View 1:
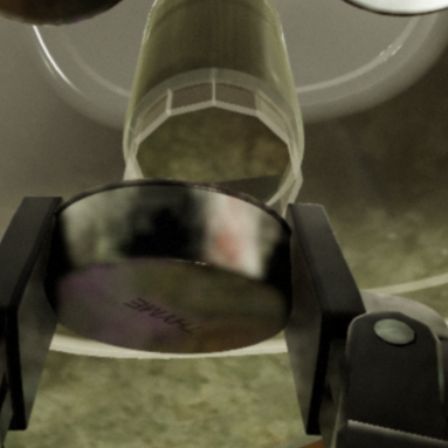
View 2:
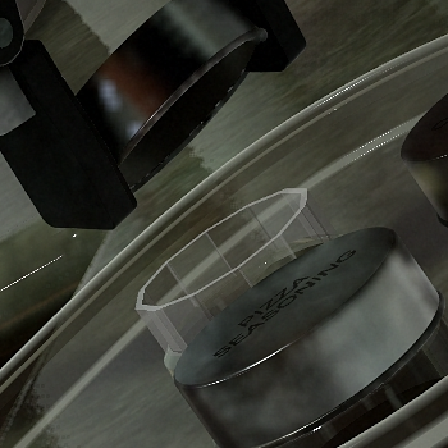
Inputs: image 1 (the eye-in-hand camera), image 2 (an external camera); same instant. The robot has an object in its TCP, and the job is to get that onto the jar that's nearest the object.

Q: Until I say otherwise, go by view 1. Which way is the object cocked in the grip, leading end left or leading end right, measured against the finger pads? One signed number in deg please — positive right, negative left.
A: 2

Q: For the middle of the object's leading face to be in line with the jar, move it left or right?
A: right

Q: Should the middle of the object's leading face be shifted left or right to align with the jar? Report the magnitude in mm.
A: right, 7.6 mm

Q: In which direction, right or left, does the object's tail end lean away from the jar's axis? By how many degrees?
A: 0°

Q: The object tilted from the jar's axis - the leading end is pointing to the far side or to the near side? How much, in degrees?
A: near side, 24°

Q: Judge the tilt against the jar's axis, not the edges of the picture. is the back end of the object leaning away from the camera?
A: yes

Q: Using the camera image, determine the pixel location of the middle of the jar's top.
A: (212, 180)

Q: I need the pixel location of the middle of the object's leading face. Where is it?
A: (171, 241)

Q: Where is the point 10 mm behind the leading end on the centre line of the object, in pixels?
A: (167, 292)

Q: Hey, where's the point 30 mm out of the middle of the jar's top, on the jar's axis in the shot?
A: (212, 274)

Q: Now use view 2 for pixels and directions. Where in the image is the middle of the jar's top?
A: (221, 248)

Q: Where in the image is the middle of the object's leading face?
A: (182, 123)

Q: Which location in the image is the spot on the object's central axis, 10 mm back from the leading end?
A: (142, 85)

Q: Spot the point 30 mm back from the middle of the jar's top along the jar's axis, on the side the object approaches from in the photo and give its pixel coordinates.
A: (128, 114)

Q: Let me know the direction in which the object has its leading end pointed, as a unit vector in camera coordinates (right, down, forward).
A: [0.71, 0.69, -0.16]

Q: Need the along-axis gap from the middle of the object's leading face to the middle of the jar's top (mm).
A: 22.5 mm

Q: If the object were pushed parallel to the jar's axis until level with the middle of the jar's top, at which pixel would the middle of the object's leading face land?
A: (250, 223)

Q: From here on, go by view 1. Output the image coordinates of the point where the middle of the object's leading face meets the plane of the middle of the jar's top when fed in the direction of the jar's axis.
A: (176, 175)

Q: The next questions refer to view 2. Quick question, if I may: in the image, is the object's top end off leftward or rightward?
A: It is off 12° leftward.

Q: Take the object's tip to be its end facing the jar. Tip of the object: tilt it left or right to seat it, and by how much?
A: Left by 12°

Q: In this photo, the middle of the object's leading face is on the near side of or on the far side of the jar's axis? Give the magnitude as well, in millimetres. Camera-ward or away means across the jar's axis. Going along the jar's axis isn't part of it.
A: far side, 3.0 mm

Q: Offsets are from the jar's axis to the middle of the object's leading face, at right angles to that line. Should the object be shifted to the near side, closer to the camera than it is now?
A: Yes
